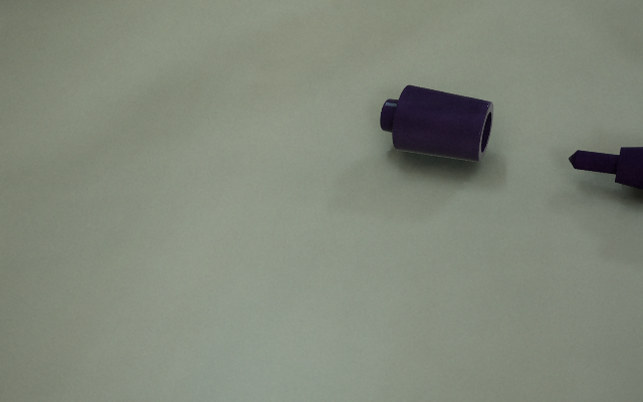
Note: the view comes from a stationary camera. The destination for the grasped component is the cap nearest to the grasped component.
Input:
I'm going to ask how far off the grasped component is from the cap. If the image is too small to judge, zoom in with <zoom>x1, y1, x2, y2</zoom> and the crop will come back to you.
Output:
<zoom>383, 50, 643, 310</zoom>
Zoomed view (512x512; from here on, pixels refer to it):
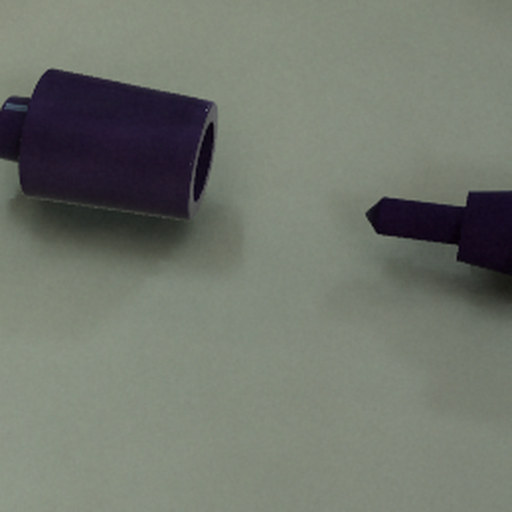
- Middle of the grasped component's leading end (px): [364, 213]
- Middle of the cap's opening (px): [203, 162]
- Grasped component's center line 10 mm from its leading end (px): [445, 223]
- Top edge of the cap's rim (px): [212, 121]
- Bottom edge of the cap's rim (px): [195, 202]
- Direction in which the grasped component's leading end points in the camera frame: [-0.90, -0.16, 0.40]
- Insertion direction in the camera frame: [-0.91, -0.21, 0.36]
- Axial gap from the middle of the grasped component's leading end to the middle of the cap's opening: 21.9 mm
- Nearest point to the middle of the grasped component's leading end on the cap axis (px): [369, 191]
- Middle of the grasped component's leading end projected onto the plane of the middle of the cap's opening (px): [199, 183]
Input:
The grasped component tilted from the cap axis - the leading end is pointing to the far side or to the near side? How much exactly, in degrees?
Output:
2° to the far side
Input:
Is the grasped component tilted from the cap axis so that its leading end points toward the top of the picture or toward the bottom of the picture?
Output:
Down
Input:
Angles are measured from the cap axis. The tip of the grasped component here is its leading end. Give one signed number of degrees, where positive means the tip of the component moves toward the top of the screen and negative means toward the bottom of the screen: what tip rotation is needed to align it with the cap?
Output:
3
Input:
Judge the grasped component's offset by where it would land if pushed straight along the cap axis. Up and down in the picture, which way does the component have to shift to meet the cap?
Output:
Up
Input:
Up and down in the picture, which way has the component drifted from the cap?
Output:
Down
